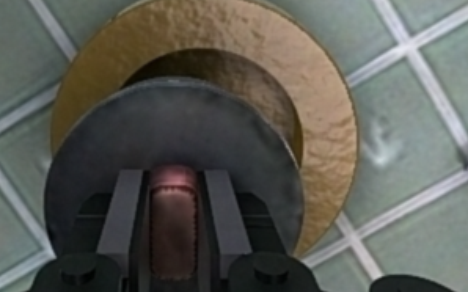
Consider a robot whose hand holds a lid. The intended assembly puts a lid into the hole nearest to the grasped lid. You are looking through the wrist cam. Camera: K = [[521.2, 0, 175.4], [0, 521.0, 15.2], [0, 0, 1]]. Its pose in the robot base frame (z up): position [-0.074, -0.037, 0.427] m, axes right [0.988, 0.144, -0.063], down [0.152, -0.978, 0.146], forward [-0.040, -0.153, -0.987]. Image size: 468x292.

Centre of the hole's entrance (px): x=201, y=146
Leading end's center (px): x=174, y=176
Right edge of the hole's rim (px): x=302, y=156
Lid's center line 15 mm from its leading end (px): x=173, y=206
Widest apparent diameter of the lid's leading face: 209 px
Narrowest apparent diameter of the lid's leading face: 195 px
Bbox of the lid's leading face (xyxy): [69, 75, 278, 271]
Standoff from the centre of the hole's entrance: 24 mm
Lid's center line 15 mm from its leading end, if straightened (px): x=170, y=205
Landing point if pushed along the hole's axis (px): x=179, y=142
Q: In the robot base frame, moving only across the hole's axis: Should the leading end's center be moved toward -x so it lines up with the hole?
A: No
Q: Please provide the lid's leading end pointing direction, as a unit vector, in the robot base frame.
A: [-0.06, 0.00, -1.00]
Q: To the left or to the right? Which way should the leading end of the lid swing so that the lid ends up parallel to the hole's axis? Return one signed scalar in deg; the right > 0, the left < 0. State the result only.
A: 4
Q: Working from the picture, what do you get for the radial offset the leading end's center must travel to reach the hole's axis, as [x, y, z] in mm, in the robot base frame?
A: [7.1, -0.1, 0.0]
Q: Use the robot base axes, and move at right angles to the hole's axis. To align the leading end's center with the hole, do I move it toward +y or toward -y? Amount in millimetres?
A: 0 mm
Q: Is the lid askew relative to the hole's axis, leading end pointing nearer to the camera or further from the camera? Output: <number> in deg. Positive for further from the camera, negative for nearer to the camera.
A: 0
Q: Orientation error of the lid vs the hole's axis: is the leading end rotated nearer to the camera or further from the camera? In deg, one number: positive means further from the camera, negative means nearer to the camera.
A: 0
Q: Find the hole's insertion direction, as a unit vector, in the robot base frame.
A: [0.00, 0.00, -1.00]
